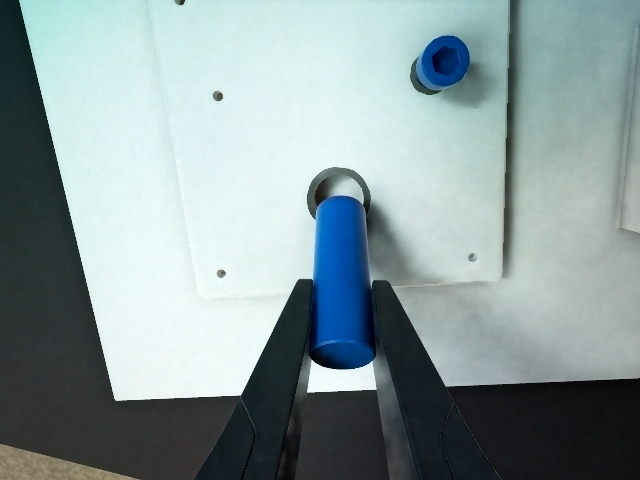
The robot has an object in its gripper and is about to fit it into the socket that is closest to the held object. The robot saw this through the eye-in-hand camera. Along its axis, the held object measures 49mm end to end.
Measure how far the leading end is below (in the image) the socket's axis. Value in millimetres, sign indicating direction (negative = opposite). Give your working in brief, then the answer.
Leading end at (340, 212), socket at (338, 199)
Gap along the axis ≈ 7.4 mm
Pushed straight in, it lands at (340, 209)
Its miss has a component of 9.7 px down in the image
Scale that way ≈ 2.88 px/mm
Offset = 9.7 / 2.88 = 3.4 mm
So: +3.4

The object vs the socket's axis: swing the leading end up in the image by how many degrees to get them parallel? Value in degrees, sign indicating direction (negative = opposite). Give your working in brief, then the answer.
Leading end at (340, 212)
30 mm back along its center line: (341, 289)
If it were straight, that would be at (340, 232)
The difference has a component of 62.7 px down in the image
At about 3.68 px/mm, that's 62.7 / 3.68 = 17.0 mm
Its tail end leans asin(17.0 / 30) = 35° that way, so its leading end points up in the image
So: -35

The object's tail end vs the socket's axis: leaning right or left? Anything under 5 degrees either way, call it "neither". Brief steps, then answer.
Leading end at (340, 212)
30 mm back along its center line: (341, 289)
If it were straight, that would be at (340, 232)
The difference has a component of 1.8 px right
At about 3.85 px/mm, that's 1.8 / 3.85 = 0.5 mm
Its tail end leans asin(0.5 / 30) = 1° that way, so its leading end points left
So: neither

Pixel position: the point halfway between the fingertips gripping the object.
(336, 288)

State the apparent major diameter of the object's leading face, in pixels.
49 px

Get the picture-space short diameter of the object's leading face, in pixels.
35 px

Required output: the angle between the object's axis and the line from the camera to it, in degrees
44 degrees
